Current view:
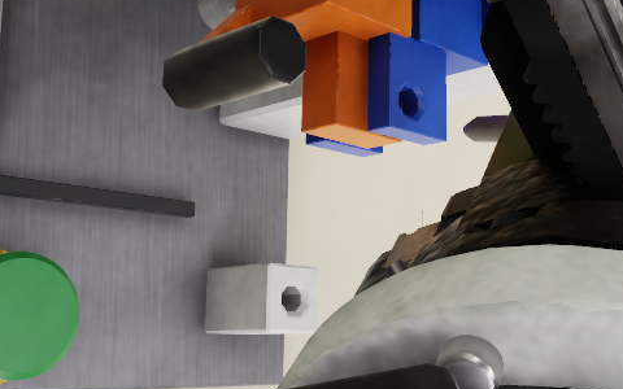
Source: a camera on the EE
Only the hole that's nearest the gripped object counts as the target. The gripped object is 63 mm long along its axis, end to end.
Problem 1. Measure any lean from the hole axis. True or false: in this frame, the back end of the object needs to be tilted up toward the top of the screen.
True
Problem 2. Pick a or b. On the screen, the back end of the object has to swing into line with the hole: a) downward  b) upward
b
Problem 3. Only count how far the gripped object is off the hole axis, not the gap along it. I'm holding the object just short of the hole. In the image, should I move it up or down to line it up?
up
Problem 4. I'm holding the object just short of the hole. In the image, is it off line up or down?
down
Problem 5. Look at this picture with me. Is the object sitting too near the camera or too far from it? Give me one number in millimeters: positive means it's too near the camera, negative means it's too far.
-1.0 mm
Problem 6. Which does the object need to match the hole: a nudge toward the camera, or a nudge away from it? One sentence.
It needs a nudge toward the camera.
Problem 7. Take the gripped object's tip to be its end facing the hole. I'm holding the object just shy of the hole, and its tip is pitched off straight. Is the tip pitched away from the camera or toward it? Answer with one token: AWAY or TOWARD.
AWAY
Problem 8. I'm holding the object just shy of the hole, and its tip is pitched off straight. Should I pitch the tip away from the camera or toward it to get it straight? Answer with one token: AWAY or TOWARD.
TOWARD
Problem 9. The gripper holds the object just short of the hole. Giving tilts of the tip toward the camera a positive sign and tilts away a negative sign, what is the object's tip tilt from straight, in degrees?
-16°
